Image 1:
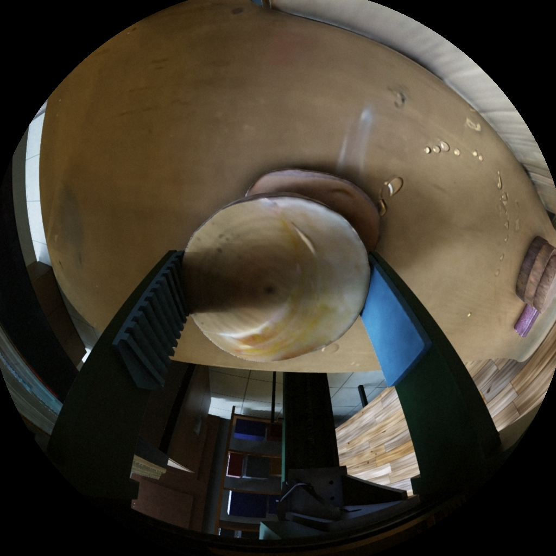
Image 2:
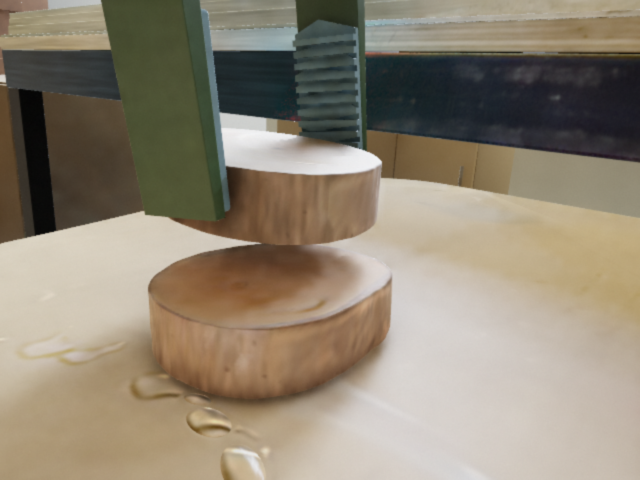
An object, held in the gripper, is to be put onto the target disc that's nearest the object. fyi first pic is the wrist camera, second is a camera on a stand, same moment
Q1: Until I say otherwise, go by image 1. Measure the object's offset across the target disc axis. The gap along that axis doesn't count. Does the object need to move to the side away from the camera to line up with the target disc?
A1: No
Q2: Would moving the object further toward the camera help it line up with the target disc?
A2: Yes
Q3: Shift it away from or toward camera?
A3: Toward
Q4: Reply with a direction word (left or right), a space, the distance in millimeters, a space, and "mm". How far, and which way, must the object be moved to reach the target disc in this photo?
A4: right 20.6 mm
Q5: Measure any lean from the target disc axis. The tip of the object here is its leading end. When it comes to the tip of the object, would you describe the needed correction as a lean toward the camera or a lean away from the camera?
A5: Toward
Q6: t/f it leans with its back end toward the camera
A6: true
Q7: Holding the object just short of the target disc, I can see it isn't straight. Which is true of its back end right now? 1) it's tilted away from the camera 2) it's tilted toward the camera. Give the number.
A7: 2
